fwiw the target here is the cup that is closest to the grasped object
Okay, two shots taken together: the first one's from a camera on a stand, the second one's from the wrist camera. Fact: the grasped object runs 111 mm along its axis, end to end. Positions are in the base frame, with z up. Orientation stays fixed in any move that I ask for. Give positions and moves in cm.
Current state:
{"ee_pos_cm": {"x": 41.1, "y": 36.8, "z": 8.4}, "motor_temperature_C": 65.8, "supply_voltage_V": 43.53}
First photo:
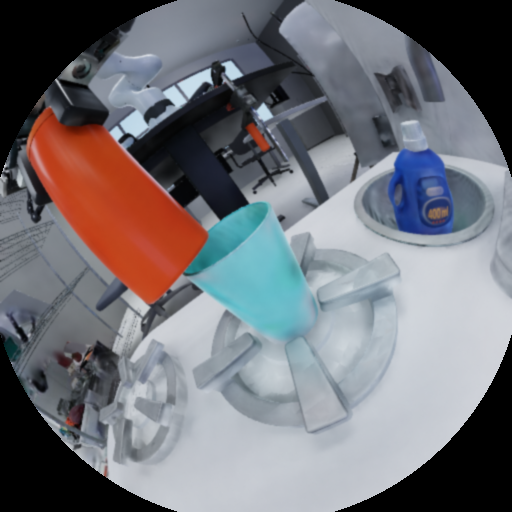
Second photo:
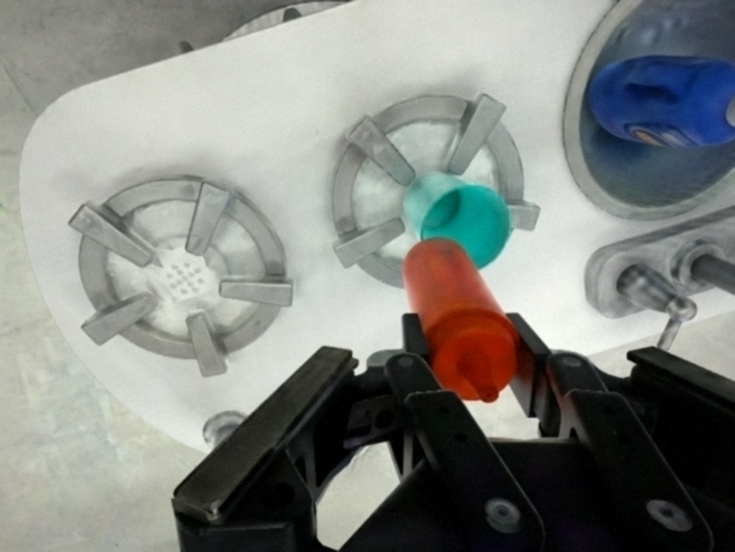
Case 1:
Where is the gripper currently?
{"x": 41.1, "y": 36.8, "z": 8.4}
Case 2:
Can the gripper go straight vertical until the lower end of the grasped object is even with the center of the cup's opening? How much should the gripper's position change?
{"x": 0.0, "y": 0.0, "z": -0.4}
